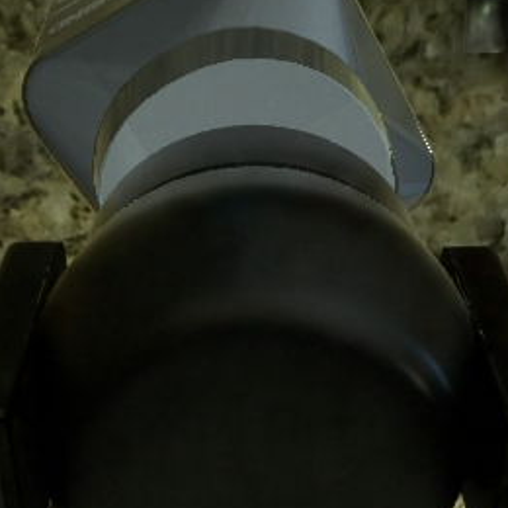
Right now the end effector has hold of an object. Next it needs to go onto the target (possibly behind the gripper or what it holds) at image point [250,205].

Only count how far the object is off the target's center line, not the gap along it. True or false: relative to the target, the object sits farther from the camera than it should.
True

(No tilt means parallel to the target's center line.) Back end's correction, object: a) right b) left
a
